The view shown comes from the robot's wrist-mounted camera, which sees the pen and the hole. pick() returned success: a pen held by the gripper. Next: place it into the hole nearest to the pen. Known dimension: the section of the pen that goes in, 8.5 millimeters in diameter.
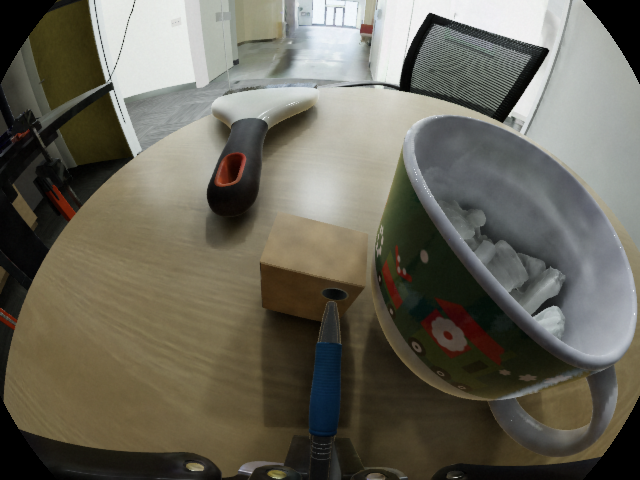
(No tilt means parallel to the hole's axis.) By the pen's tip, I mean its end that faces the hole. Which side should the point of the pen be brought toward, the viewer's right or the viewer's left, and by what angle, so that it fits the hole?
The viewer's right, 4°

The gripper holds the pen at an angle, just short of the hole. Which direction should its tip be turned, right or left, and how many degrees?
Right, 4 degrees

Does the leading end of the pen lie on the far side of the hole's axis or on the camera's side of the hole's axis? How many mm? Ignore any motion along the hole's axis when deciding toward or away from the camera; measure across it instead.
far side, 4.0 mm

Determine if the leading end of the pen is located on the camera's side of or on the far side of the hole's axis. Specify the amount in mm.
far side, 4.0 mm

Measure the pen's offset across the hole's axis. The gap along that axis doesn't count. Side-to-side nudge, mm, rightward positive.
0.6 mm

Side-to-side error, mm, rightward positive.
-0.6 mm

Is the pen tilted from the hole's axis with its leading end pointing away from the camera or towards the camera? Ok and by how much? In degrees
towards, 11°
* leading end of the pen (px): [331, 302]
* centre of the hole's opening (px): [334, 294]
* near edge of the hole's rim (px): [335, 288]
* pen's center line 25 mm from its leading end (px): [327, 363]
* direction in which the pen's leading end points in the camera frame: [0.08, -0.88, 0.47]
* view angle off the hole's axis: 64°
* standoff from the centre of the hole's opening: 1.7 mm
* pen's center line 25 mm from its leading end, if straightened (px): [322, 362]
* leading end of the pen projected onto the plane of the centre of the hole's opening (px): [332, 298]
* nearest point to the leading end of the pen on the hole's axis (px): [333, 298]
